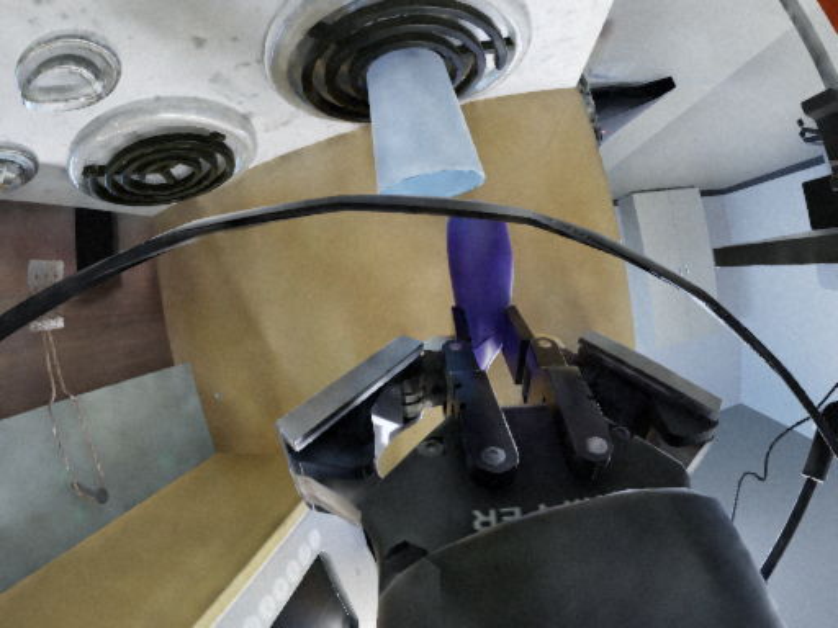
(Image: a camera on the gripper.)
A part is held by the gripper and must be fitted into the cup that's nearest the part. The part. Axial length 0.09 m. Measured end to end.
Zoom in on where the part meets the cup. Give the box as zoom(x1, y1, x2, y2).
zoom(320, 130, 580, 390)
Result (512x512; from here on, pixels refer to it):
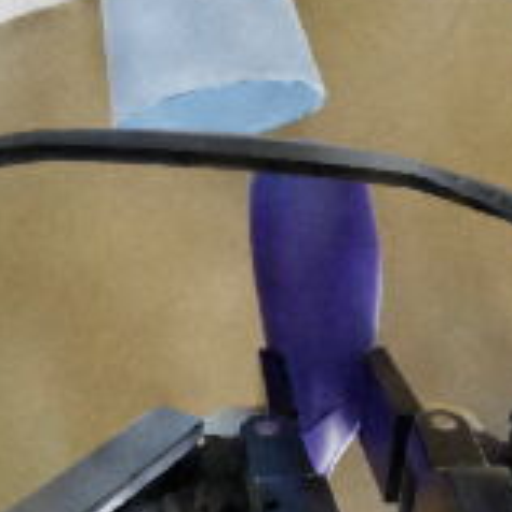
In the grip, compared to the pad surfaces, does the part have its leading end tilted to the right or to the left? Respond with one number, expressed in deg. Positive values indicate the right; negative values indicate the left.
-4
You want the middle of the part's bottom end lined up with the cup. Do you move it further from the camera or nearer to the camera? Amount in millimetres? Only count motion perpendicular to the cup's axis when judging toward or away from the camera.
Can't tell exactly from this view: probably between 24.0 mm nearer and 12.0 mm nearer. A closer look or another angle would help.
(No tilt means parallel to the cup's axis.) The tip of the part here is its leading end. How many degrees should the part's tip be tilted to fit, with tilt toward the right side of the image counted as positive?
-6°
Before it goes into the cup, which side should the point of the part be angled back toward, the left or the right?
It should be angled back toward the left.
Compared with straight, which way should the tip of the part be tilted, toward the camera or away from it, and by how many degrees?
Toward the camera, 4°
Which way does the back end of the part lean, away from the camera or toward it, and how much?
Toward the camera, 4 degrees.
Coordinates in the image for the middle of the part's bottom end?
(302, 141)
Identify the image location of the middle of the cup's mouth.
(220, 117)
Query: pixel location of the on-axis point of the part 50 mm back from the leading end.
(320, 340)
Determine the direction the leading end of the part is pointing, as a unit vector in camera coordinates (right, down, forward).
[-0.07, -1.00, -0.02]
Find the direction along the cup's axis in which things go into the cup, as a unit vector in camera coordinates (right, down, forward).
[-0.19, -0.98, -0.06]
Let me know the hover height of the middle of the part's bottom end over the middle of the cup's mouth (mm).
5.2 mm
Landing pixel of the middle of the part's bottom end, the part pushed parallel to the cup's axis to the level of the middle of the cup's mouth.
(297, 121)
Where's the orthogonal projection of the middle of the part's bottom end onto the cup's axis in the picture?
(224, 138)
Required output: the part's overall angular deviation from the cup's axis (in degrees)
7°
